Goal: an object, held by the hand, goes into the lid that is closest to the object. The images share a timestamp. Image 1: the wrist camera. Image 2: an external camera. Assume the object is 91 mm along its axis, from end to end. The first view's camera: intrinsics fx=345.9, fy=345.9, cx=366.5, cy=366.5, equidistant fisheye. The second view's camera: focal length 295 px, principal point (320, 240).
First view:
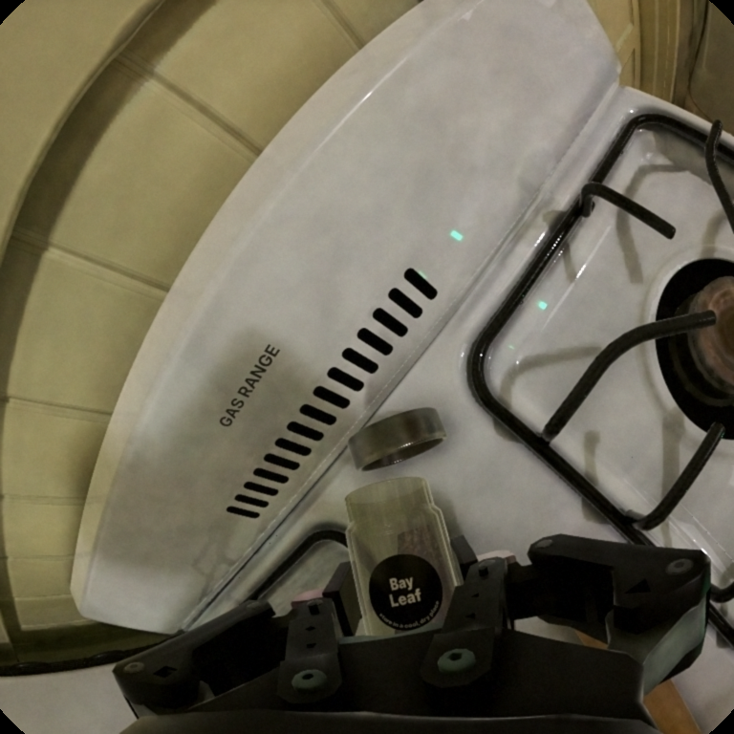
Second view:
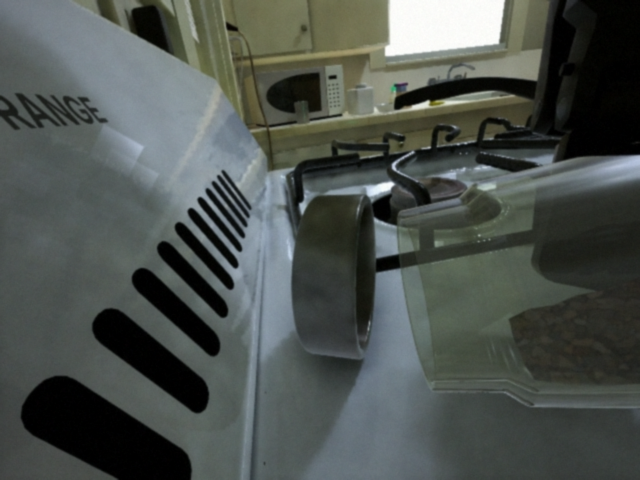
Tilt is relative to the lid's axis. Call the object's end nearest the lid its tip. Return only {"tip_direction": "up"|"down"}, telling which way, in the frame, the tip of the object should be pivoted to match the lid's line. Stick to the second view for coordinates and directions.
{"tip_direction": "up"}

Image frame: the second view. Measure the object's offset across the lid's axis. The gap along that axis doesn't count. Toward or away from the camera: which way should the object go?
Away from the camera

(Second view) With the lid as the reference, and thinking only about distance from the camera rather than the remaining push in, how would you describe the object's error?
Closer to the camera than the target

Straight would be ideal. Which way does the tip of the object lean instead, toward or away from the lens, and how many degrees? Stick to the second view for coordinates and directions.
Away from the lens, 8°

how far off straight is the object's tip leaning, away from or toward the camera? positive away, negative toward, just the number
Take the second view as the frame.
+8°

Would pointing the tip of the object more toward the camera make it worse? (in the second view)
No

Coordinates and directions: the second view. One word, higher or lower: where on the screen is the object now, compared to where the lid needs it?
lower

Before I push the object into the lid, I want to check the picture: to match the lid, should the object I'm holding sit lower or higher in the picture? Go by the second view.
higher

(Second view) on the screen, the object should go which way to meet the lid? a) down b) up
b
